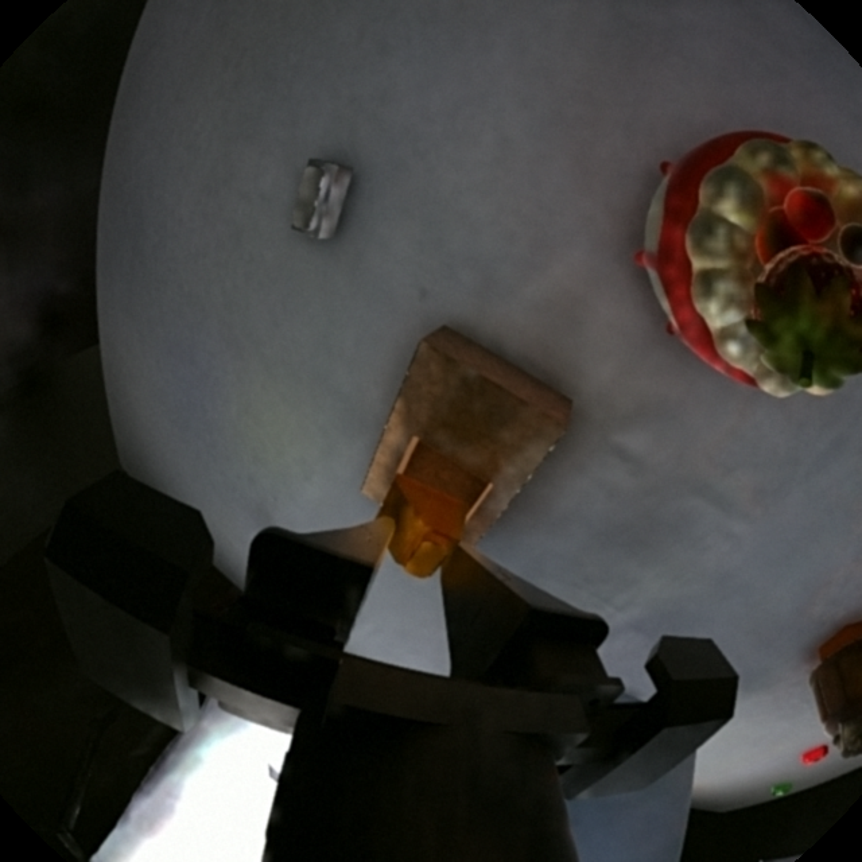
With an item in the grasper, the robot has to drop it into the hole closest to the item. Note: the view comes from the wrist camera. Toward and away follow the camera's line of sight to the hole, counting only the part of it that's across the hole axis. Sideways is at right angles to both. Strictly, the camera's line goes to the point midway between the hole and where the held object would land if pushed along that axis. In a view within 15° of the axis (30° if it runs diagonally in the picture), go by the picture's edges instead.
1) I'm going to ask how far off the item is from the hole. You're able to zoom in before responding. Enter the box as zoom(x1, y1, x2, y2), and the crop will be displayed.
zoom(330, 360, 530, 560)
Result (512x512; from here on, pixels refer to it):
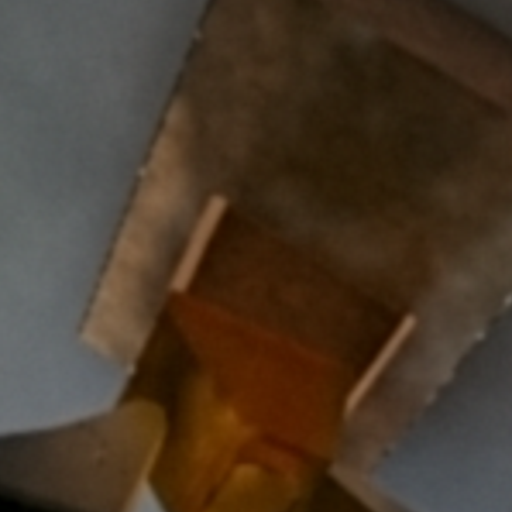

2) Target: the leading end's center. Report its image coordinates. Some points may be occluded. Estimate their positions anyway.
(230, 385)

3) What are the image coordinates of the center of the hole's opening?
(270, 331)

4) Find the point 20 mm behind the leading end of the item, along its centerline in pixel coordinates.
(198, 478)

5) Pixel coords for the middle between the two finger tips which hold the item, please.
(238, 451)

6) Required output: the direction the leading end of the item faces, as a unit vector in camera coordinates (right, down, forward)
[0.22, -0.57, 0.79]

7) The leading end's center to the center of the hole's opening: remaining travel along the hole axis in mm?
3.8 mm

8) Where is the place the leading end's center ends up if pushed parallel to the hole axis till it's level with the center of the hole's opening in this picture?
(239, 372)

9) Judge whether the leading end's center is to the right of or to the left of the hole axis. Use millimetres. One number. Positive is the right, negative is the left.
-0.5

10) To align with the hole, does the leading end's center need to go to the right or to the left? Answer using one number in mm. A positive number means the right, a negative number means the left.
+0.5

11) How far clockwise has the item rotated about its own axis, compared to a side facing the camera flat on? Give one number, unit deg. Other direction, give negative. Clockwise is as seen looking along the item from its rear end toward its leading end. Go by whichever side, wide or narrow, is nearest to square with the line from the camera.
+8

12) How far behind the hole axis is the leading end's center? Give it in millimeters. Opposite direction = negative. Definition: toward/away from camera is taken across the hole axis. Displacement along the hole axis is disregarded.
+12.1

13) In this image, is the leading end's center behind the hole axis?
yes

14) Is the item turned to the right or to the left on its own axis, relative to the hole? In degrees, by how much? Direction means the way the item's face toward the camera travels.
right, 1°

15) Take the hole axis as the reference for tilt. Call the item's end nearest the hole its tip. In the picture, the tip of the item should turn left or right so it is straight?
right
